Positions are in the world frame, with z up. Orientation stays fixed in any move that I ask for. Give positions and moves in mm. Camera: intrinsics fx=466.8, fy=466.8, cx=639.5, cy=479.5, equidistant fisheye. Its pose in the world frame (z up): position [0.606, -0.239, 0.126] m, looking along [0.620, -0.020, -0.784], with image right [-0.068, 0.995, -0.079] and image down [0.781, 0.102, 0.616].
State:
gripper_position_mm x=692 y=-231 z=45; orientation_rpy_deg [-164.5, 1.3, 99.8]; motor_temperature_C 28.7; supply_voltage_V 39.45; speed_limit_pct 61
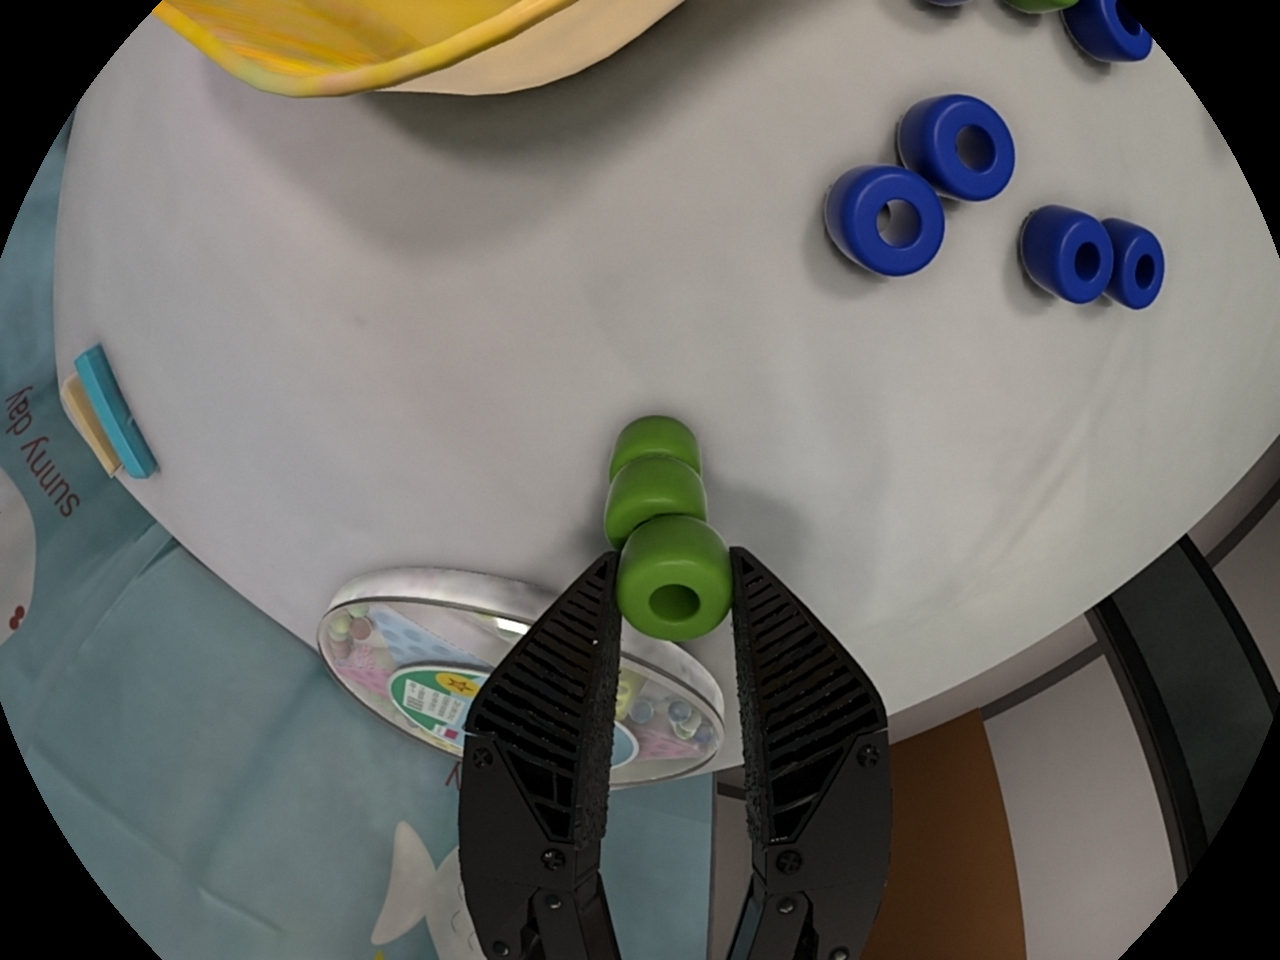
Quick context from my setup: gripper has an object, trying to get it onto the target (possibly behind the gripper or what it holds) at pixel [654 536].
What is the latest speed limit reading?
61%
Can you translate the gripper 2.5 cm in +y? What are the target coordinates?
x=692 y=-206 z=45
